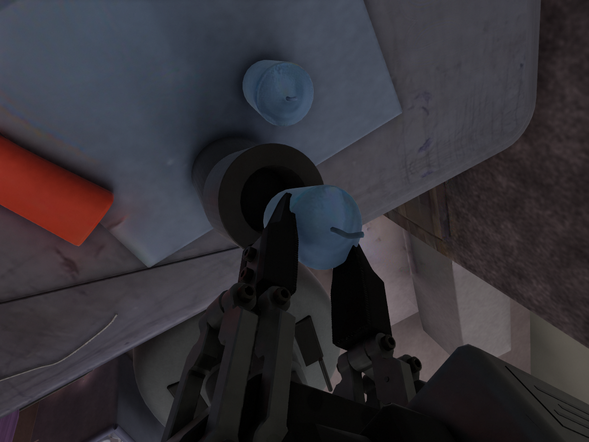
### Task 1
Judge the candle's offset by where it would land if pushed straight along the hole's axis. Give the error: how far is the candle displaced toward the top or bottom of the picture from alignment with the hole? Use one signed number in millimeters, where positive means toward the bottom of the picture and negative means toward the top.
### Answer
+8.3 mm

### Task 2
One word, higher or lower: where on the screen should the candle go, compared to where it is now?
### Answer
higher

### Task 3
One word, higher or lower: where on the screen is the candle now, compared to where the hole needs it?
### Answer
lower

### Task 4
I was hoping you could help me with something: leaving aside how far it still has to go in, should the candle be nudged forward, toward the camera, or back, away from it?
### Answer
forward

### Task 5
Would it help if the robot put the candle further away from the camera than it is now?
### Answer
No

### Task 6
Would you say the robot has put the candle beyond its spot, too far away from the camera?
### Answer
Yes
